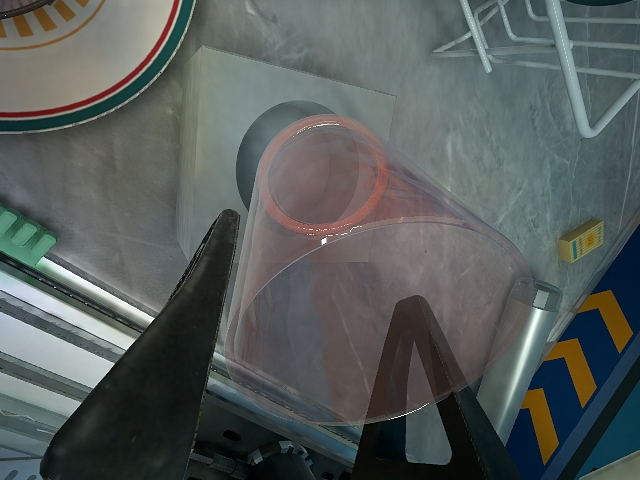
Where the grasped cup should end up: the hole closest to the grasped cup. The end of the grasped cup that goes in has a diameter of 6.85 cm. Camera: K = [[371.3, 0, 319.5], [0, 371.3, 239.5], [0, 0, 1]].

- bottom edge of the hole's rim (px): (288,236)
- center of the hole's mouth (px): (302,171)
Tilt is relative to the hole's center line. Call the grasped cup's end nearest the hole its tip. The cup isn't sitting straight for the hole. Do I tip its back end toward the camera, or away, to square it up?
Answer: Away
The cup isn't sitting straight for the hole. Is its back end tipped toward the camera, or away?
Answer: Toward
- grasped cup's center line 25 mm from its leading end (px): (333,207)
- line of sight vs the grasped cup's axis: 29.3°
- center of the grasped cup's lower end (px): (323,179)
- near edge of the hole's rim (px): (237,156)
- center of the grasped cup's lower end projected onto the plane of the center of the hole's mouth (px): (302,173)
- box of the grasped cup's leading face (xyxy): [257, 113, 387, 232]
